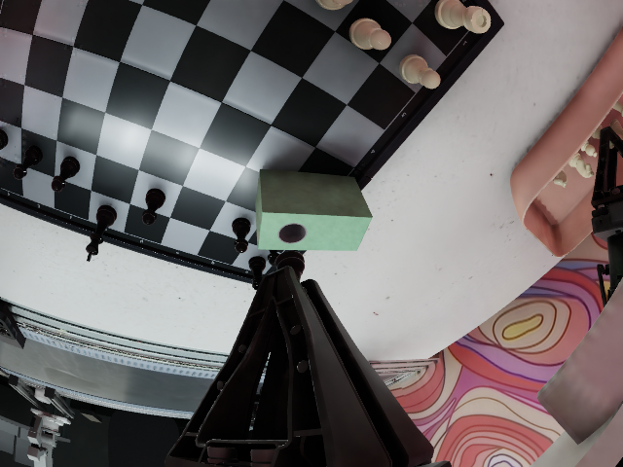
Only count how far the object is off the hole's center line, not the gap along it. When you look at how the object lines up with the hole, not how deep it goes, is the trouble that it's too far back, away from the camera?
No
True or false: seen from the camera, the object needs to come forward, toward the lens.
False
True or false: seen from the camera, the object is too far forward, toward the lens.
True
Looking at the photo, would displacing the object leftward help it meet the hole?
No
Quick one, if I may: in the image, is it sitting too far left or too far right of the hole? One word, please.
left
